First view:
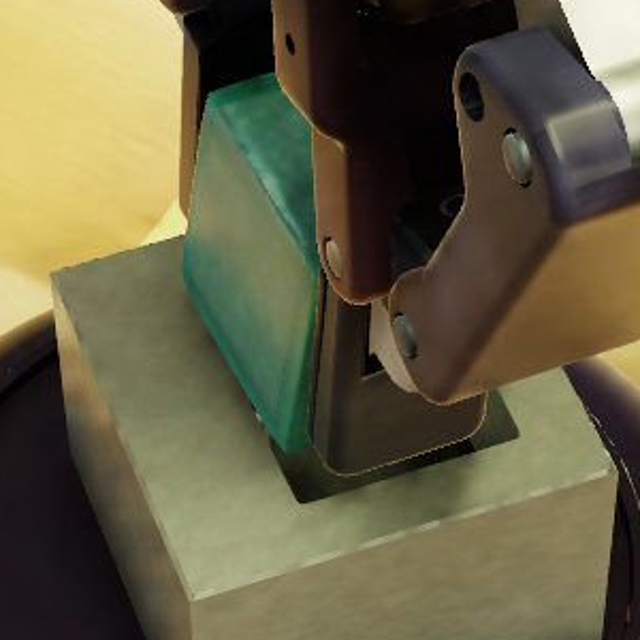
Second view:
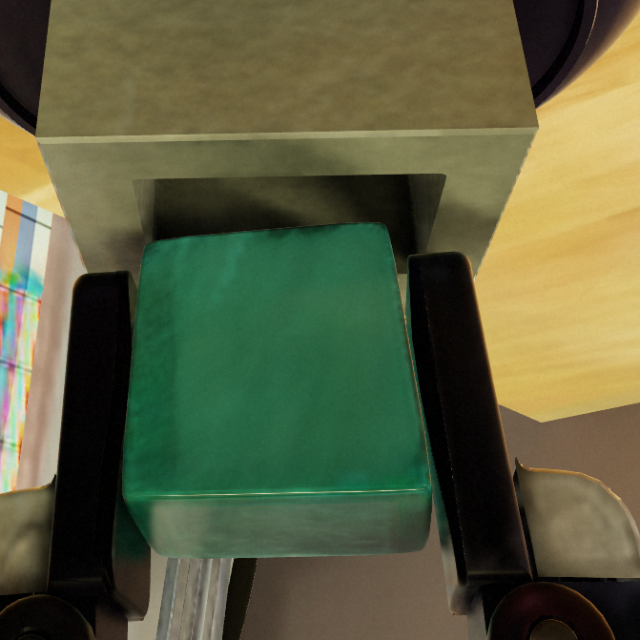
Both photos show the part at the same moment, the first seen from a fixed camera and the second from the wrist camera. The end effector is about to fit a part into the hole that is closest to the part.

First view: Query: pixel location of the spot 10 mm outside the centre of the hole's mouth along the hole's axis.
(356, 311)
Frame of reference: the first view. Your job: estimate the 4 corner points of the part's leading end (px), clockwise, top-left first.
(175, 280), (345, 232), (458, 404), (283, 459)
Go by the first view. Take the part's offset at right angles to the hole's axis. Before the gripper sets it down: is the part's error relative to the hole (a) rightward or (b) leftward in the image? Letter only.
b
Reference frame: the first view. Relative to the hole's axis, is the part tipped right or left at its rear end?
Right
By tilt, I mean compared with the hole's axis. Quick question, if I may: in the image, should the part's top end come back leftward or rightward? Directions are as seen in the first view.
It should come back 6° leftward.
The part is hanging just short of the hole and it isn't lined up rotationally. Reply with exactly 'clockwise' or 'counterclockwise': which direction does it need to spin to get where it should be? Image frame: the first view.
clockwise
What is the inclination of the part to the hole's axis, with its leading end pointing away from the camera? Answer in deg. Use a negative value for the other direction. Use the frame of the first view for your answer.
-2
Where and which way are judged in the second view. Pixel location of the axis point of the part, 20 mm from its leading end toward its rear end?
(278, 415)
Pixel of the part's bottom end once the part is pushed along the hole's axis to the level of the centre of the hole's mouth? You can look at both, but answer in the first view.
(315, 361)
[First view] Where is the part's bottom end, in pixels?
(314, 341)
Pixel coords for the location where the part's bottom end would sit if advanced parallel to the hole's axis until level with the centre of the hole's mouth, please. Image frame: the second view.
(272, 246)
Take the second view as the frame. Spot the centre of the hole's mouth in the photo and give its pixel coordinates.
(286, 230)
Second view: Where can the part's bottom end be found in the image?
(273, 273)
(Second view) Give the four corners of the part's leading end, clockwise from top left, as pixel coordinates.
(138, 232), (393, 215), (395, 309), (171, 321)
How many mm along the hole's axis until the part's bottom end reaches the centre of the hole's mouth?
4.0 mm
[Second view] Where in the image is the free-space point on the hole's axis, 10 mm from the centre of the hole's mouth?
(289, 300)
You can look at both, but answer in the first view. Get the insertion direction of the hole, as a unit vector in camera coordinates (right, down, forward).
[0.03, 0.62, 0.79]
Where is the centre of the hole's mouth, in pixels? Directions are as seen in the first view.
(356, 361)
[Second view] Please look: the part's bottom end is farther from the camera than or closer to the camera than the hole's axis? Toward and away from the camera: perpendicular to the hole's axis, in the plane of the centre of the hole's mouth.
Farther
